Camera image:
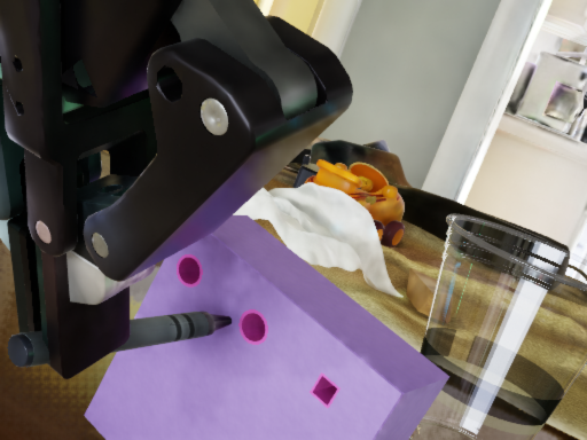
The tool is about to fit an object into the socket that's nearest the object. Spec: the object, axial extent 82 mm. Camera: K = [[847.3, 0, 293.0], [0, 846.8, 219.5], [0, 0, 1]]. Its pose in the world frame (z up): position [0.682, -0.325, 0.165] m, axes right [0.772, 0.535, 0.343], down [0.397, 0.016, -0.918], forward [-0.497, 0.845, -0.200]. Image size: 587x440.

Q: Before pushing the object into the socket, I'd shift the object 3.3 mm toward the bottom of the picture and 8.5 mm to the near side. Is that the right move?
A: Yes. It's already straight, so go ahead.
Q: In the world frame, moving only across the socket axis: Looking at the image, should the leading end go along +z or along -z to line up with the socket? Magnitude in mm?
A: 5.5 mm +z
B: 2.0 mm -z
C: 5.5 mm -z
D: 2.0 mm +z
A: D
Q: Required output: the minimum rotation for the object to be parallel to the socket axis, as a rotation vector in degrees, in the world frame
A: [-1, 0, 1]
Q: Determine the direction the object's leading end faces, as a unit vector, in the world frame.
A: [0.01, 1.00, 0.02]
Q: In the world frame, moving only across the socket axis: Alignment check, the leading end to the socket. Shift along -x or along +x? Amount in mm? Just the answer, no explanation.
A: 8.9 mm +x
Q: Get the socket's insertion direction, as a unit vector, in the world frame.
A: [0.00, 1.00, 0.00]
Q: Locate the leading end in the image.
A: (229, 320)
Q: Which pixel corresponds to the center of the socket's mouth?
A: (253, 327)
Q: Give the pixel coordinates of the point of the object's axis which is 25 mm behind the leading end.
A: (176, 328)
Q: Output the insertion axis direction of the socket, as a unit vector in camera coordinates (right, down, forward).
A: [0.54, 0.02, 0.84]
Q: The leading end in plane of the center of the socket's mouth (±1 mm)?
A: Yes
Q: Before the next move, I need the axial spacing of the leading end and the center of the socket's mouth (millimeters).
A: 0.2
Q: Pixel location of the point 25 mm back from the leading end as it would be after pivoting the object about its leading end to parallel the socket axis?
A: (177, 327)
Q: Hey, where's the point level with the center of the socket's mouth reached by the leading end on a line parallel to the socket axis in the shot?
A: (230, 320)
